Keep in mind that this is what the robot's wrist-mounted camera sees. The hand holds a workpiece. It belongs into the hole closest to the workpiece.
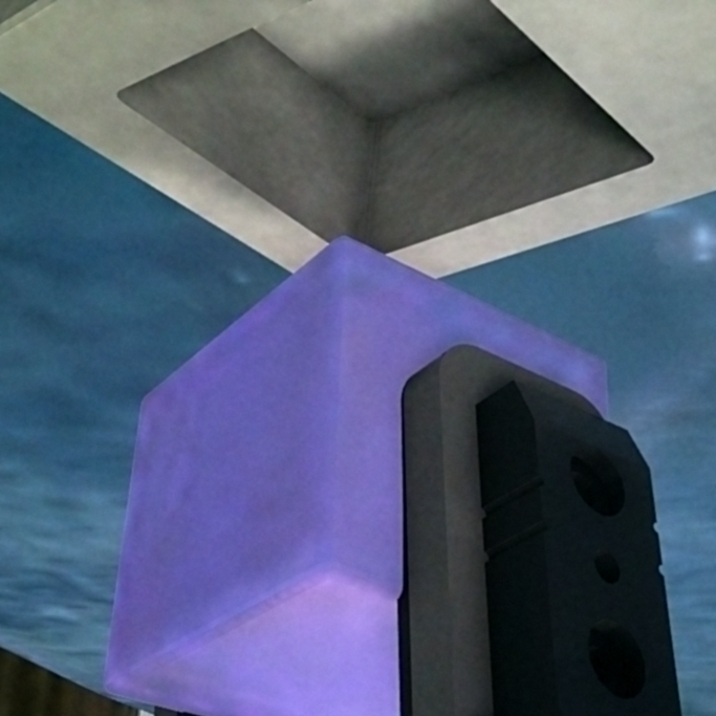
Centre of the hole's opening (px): x=384, y=129
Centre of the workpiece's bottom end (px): x=366, y=379
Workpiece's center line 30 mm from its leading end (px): x=362, y=632
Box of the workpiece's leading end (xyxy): [137, 220, 610, 495]
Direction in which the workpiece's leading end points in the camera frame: [0.01, -0.88, 0.48]
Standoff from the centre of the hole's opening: 0.0257 m
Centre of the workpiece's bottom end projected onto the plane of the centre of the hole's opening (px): x=386, y=176
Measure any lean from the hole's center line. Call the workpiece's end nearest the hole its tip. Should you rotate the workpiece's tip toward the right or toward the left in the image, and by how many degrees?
Toward the right, 4°
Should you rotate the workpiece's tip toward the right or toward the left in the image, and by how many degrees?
Toward the right, 4°
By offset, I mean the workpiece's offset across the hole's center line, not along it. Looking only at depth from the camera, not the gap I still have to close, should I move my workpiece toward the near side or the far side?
Toward the near side.
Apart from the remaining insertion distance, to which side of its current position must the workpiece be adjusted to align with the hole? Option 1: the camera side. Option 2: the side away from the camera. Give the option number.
1
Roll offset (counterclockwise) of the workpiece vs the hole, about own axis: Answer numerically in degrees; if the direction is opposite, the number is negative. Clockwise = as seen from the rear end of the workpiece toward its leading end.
14
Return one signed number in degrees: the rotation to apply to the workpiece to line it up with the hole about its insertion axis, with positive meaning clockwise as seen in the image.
14
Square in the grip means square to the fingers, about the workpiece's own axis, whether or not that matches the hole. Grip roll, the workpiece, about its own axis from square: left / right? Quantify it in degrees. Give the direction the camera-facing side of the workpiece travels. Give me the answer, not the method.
Left, 1°
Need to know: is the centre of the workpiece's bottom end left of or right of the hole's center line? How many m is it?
Right, 0.0007 m
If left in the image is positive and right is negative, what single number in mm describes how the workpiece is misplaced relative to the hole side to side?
-0.7 mm
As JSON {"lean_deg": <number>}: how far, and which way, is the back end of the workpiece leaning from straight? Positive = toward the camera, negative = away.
{"lean_deg": 10}
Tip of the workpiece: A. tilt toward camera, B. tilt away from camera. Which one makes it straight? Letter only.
A
